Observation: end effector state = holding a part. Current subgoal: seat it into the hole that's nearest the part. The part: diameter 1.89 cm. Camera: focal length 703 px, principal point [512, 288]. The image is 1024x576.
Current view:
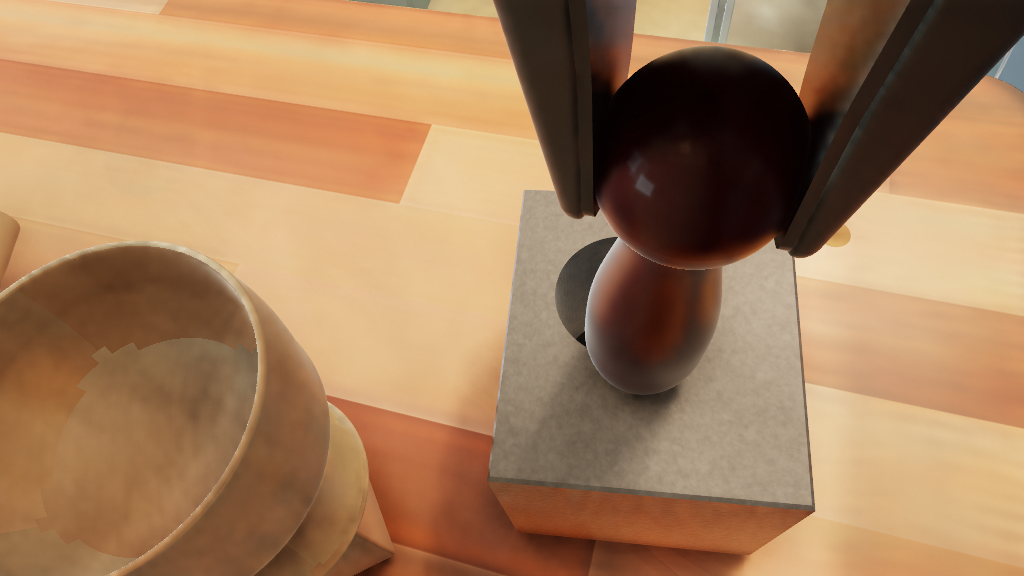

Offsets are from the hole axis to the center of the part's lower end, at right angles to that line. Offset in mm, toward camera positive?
10 mm
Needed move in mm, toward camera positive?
-10 mm
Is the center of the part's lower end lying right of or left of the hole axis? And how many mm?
4 mm right
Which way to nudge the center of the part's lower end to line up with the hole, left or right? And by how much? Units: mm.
4 mm left
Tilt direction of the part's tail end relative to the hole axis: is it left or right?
right
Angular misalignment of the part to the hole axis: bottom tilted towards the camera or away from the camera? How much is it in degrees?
9 deg away
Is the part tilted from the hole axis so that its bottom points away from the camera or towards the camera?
away
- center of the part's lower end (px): [640, 346]
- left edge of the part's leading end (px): [590, 339]
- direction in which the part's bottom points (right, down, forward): [0.10, 0.32, 0.94]
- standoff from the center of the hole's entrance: 2 mm
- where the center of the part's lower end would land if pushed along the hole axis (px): [640, 349]
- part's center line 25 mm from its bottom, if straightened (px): [650, 275]
